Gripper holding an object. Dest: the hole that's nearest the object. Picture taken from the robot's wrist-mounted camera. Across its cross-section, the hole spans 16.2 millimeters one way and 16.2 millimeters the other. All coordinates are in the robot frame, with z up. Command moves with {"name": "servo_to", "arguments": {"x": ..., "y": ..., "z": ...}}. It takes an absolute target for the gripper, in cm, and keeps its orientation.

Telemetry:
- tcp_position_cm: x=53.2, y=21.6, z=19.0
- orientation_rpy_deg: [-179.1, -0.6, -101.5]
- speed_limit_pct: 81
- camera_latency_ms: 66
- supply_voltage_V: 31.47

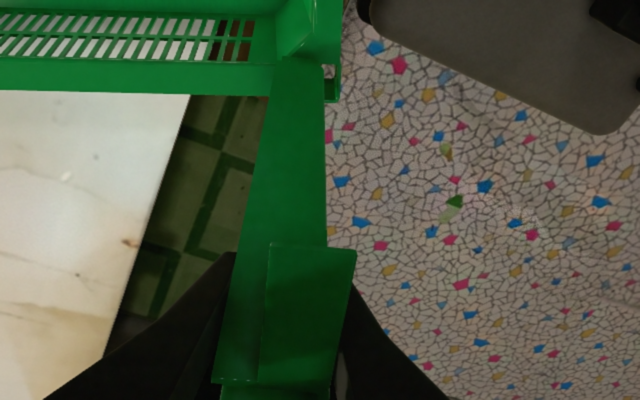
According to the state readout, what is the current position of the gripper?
x=53.2, y=21.6, z=19.0

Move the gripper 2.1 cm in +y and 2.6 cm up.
{"name": "servo_to", "arguments": {"x": 53.2, "y": 23.7, "z": 21.6}}
